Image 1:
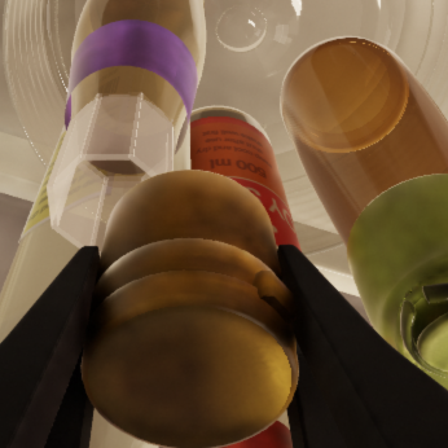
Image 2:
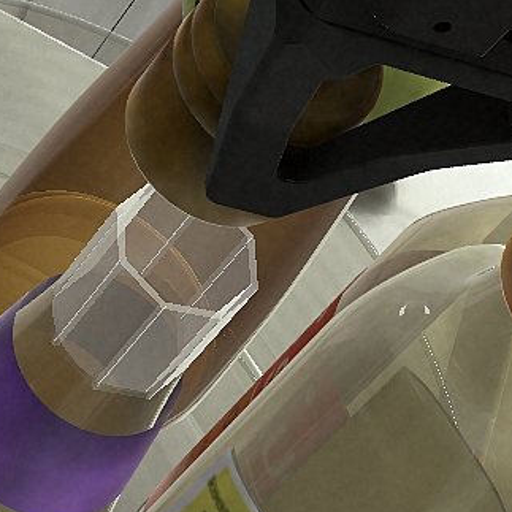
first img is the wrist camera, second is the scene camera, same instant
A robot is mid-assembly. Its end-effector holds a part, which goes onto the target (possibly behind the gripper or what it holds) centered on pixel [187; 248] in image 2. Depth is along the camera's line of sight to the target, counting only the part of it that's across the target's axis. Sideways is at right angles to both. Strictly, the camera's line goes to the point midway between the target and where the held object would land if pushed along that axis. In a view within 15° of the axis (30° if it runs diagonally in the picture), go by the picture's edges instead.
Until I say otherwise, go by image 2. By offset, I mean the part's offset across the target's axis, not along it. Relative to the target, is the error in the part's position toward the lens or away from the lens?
Away from the lens
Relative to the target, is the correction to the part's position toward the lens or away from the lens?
Toward the lens
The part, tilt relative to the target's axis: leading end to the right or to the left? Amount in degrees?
Left, 0.7°
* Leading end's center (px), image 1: (189, 238)
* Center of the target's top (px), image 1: (110, 207)
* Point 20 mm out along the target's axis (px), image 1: (97, 273)
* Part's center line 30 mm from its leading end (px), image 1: (189, 365)
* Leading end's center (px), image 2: (211, 144)
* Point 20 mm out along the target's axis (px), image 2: (237, 189)
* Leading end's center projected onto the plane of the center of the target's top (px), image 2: (192, 168)
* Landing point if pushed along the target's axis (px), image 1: (188, 214)
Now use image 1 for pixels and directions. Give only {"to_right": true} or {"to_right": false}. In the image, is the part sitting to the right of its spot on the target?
{"to_right": true}
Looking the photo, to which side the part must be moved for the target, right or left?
Left
